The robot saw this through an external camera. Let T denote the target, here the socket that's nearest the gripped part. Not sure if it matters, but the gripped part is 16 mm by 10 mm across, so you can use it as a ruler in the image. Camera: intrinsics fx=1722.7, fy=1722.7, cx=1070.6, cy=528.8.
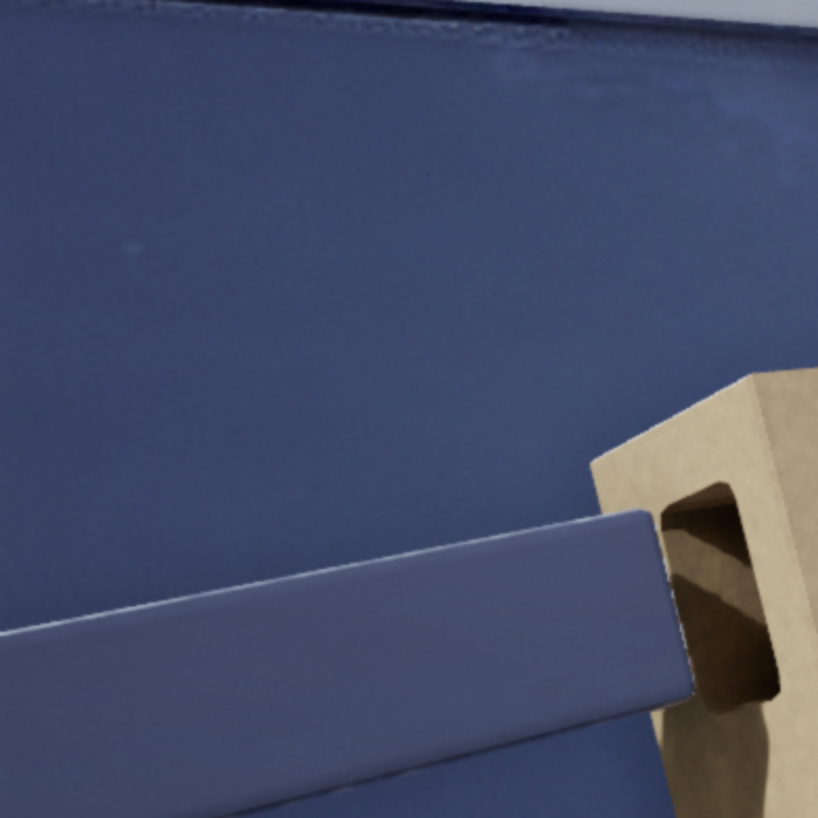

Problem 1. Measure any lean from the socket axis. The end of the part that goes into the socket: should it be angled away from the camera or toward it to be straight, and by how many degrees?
Away from the camera, 13°

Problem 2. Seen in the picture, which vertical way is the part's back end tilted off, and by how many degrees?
Down, 2°

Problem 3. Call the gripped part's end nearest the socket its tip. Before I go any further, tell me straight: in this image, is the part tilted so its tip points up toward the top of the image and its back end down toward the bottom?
Yes
